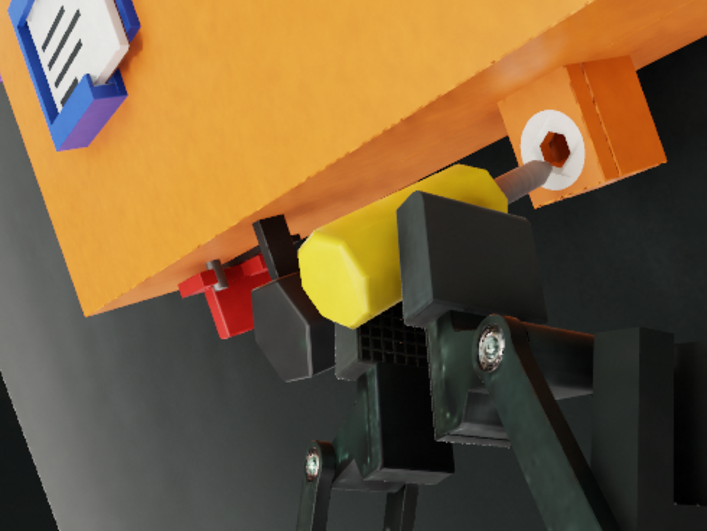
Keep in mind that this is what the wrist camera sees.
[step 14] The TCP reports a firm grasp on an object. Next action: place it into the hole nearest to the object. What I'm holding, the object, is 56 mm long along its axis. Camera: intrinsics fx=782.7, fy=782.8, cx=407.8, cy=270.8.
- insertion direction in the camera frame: [0.74, -0.26, 0.62]
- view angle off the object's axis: 37°
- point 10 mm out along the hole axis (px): (516,159)
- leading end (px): (547,167)

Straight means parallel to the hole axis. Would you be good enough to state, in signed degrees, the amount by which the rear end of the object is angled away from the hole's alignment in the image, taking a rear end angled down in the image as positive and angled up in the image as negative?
+8°
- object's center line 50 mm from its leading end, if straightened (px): (331,226)
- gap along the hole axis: 2 mm
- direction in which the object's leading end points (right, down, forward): [0.66, -0.37, 0.65]

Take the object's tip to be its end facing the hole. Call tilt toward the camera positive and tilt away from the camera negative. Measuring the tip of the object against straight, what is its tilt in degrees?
-4°

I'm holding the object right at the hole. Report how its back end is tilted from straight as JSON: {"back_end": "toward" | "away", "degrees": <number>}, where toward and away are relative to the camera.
{"back_end": "toward", "degrees": 4}

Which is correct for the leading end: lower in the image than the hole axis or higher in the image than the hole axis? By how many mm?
lower, 3 mm

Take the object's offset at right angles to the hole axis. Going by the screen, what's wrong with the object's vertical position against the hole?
It's low
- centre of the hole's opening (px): (551,150)
